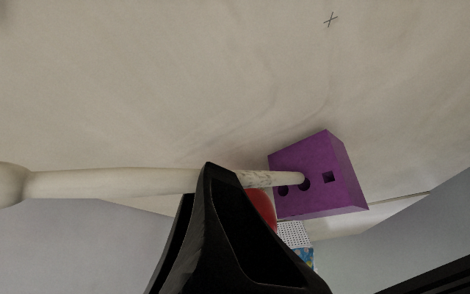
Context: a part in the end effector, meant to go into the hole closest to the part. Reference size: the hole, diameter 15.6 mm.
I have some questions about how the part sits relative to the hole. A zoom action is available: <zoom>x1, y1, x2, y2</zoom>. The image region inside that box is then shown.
<zoom>260, 140, 360, 240</zoom>
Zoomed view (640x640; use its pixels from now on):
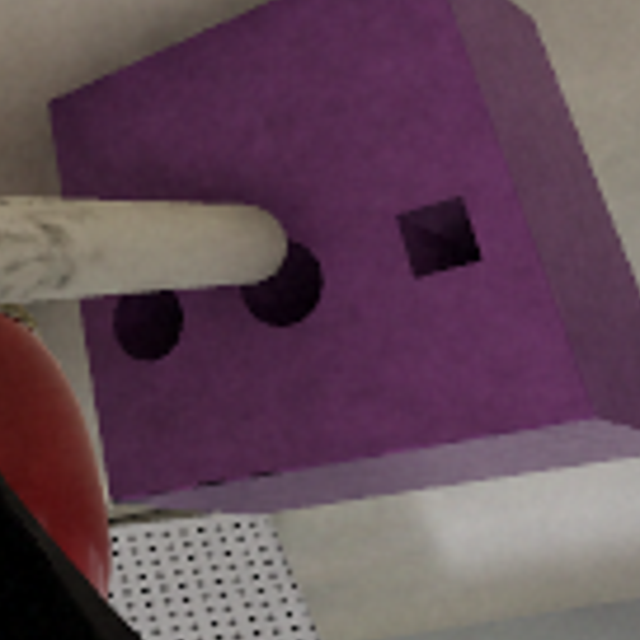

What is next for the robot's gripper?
Tilt the part's back end 8.9° up in the image and 9.3° away from the camera, pivoting on its leading end. Shift the part 5.0 mm down in the image and 5.4 mm toward the camera. Then slide it straight in.
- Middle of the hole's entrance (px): [280, 282]
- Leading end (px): [253, 243]
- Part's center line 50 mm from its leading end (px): [113, 247]
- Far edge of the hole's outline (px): [242, 268]
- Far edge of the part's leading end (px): [219, 233]
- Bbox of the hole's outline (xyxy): [240, 239, 322, 326]
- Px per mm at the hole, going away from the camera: 5.3
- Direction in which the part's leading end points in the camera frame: [0.67, 0.11, 0.73]
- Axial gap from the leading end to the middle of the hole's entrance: 3.1 mm
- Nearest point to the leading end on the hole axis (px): [271, 279]
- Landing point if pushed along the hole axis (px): [262, 246]
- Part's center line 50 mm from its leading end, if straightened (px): [83, 182]
